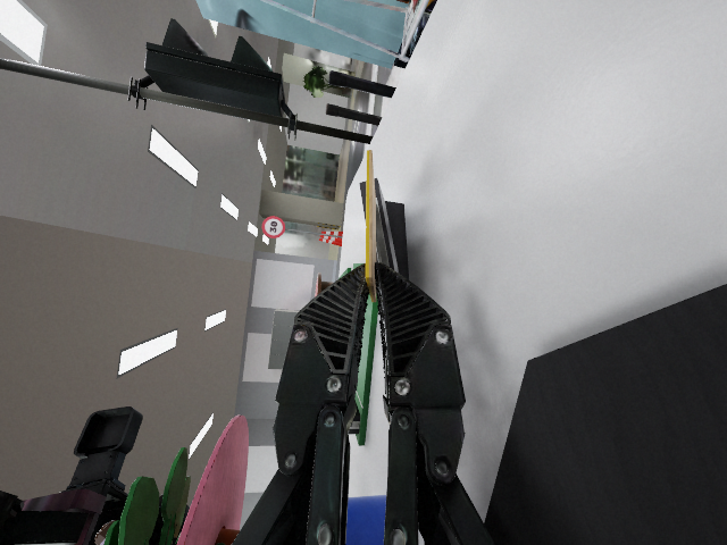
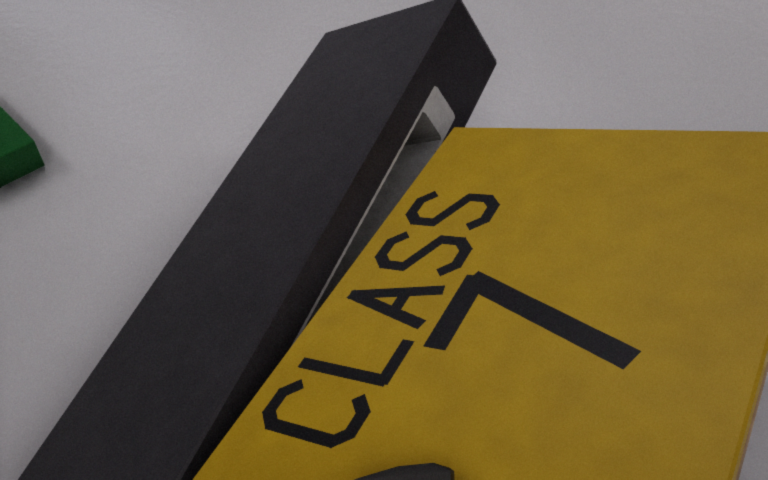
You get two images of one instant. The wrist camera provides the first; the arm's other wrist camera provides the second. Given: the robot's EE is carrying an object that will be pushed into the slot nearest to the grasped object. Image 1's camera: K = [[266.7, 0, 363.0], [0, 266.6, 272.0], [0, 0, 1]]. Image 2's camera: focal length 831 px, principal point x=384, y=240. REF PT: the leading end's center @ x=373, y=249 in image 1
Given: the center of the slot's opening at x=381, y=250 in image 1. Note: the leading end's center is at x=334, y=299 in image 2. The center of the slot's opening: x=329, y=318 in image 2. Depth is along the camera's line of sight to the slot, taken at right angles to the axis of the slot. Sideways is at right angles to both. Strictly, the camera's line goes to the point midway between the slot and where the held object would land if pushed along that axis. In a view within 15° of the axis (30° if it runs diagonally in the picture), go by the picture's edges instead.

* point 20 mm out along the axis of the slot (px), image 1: x=374, y=237
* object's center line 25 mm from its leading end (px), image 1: x=371, y=231
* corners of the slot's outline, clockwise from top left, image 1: x=369, y=205, x=377, y=203, x=395, y=302, x=386, y=304
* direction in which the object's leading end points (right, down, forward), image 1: [0.08, 0.33, 0.94]
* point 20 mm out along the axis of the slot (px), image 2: x=452, y=320
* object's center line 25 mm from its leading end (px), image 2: x=516, y=329
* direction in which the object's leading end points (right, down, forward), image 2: [-0.82, -0.09, 0.56]
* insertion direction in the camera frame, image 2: [-0.76, 0.05, 0.65]
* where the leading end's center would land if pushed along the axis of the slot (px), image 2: x=310, y=299
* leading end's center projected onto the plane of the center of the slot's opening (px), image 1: x=375, y=252
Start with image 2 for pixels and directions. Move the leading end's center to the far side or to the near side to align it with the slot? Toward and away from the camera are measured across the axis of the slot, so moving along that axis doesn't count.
far side
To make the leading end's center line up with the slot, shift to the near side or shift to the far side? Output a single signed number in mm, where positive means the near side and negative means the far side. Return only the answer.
-3.5
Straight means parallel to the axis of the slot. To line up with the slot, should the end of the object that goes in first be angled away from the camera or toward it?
away
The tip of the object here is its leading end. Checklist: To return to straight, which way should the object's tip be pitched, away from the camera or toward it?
The tip should be pitched 7° away from the camera.
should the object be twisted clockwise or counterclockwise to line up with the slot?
counterclockwise
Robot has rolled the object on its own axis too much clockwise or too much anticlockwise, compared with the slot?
clockwise
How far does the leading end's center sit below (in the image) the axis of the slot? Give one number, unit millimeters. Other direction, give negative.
-2.5
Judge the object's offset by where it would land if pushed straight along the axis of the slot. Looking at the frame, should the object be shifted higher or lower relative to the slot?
Lower
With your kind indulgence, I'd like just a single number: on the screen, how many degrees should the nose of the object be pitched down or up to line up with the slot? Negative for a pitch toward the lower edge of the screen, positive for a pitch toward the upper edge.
-8°
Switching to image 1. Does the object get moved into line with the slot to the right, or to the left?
right
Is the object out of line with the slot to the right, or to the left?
left
